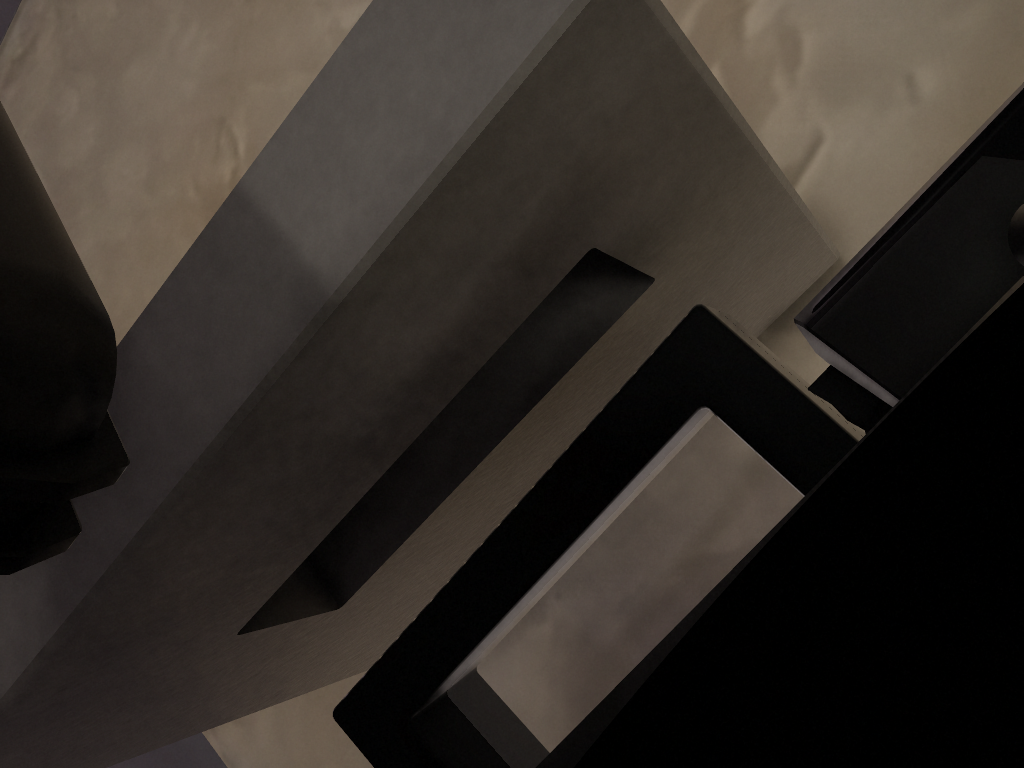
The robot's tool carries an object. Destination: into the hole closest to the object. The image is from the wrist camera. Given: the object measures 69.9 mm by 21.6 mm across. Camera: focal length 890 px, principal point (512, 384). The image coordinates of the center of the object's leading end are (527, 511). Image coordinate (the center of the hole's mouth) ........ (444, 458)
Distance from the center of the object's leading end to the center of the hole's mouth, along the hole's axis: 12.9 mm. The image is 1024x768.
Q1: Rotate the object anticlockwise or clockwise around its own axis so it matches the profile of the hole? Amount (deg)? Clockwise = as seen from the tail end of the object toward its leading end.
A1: Anticlockwise, 1.0 degrees

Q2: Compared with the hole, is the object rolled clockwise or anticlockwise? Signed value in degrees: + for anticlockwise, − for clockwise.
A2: -1.0

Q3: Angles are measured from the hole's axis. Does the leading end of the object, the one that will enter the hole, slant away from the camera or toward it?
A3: toward

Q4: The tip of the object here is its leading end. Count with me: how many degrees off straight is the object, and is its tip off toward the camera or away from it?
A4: 5.8 degrees, toward the camera.

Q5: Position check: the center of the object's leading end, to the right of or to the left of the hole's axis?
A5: Right

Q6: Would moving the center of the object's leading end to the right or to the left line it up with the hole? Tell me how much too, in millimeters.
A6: Left, 4.4 mm

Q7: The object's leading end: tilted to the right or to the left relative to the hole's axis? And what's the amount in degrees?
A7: Left, 6.1 degrees

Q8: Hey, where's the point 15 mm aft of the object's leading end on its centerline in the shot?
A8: (611, 596)

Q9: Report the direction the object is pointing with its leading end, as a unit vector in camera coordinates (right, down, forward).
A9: [-0.69, -0.68, 0.25]

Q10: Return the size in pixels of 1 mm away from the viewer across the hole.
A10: 2.6

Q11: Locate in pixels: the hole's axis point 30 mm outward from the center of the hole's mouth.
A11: (585, 641)

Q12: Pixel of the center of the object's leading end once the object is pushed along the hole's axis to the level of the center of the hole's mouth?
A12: (469, 437)

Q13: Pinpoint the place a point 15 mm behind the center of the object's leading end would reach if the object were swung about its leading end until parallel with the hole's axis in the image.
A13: (601, 604)

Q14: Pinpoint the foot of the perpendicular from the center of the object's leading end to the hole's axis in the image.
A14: (501, 532)
